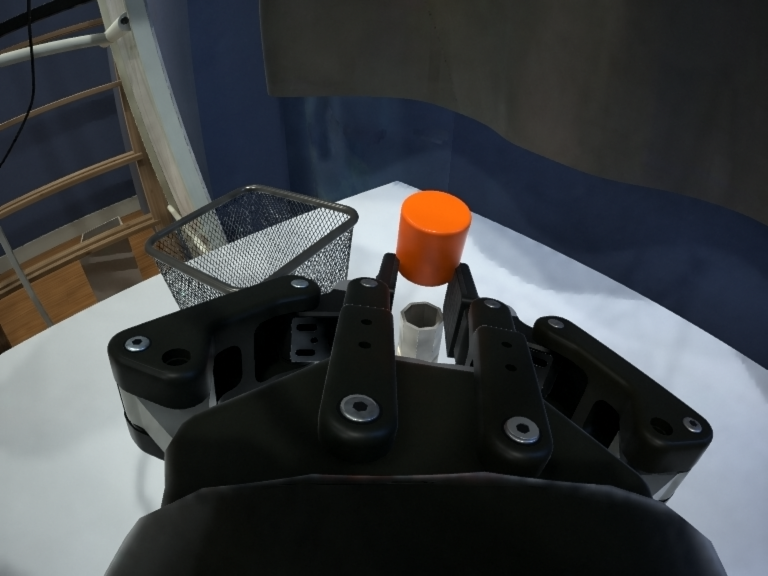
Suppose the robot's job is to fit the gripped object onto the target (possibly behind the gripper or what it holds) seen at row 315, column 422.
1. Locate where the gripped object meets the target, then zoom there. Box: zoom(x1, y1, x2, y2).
zoom(300, 130, 550, 380)
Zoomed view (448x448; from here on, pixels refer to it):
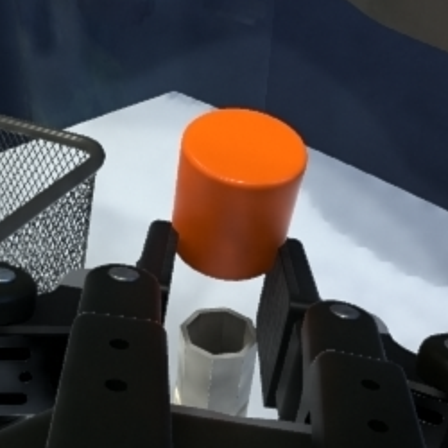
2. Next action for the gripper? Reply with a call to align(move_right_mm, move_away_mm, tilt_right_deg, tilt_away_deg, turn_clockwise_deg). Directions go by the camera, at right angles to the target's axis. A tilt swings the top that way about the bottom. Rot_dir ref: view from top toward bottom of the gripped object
align(0.5, 1.6, -4, 11, 0)
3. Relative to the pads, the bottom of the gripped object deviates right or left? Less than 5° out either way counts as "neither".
neither
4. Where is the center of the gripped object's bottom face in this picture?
(226, 240)
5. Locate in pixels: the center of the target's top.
(219, 331)
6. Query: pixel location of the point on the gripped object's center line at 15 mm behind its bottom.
(236, 188)
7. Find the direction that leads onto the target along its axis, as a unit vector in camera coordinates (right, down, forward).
[-0.02, 0.79, 0.61]
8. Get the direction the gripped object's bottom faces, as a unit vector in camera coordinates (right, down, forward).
[-0.06, 0.66, 0.75]
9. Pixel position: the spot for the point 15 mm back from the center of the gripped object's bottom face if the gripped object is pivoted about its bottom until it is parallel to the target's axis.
(232, 179)
